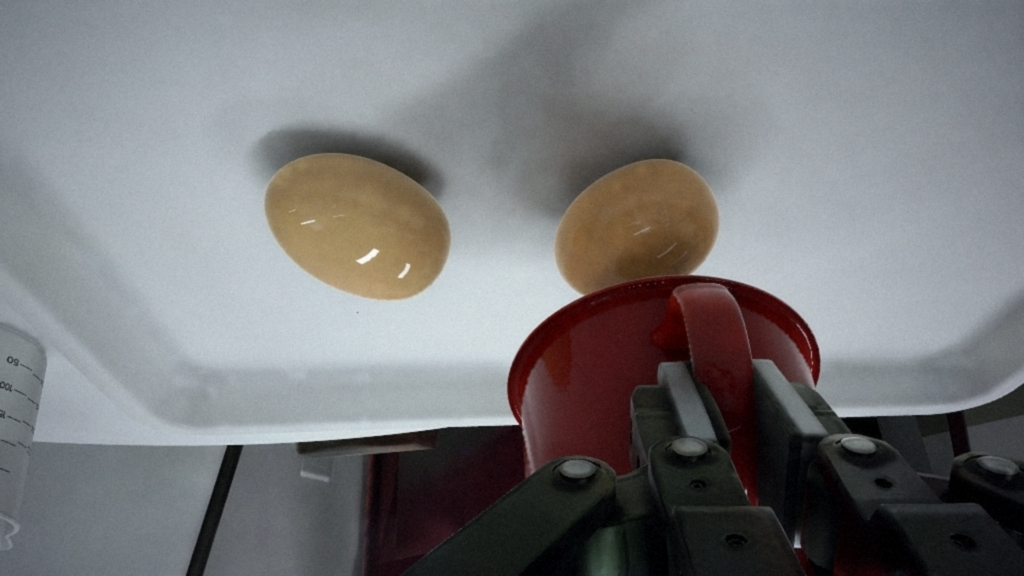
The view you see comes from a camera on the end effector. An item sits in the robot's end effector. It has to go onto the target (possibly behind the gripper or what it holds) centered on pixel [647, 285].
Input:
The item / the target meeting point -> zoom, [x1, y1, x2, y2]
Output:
[450, 100, 900, 550]
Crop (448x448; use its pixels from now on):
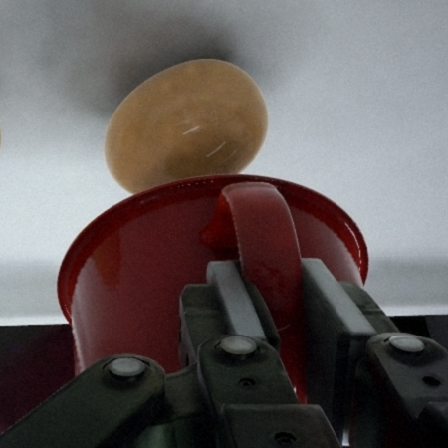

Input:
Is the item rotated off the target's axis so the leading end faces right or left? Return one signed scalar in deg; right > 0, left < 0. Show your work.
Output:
Leading end at [207, 278]
10 mm back along its center line: [212, 304]
If it were straight, that would be at [211, 309]
The difference has a component of 1.1 px right
At about 3.42 px/mm, that's 1.1 / 3.42 = 0.3 mm
Its back end leans asin(0.3 / 10) = 2° that way, so its leading end points left
=> -2

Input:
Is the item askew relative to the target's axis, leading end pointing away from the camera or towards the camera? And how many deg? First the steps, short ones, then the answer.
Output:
Leading end at [207, 278]
10 mm back along its center line: [212, 304]
If it were straight, that would be at [211, 309]
The difference has a component of 3.2 px towards the camera
At about 1.18 px/mm, that's 3.2 / 1.18 = 2.7 mm
Its back end leans asin(2.7 / 10) = 16° that way, so its leading end points away from the camera
=> Away, 16 degrees

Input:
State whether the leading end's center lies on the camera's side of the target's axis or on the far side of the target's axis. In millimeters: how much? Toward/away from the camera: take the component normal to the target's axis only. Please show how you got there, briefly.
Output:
Leading end at [207, 278], target at [196, 185]
Gap along the axis ≈ 34.9 mm
Pushed straight on, it lands at [193, 179]
Its miss has a component of 6.1 px towards the camera
Scale that way ≈ 1.48 px/mm
Offset = 6.1 / 1.48 = 4.1 mm
=> Camera's side, 4.1 mm
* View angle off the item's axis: 52 degrees
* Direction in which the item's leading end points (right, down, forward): [0.00, -0.70, 0.71]
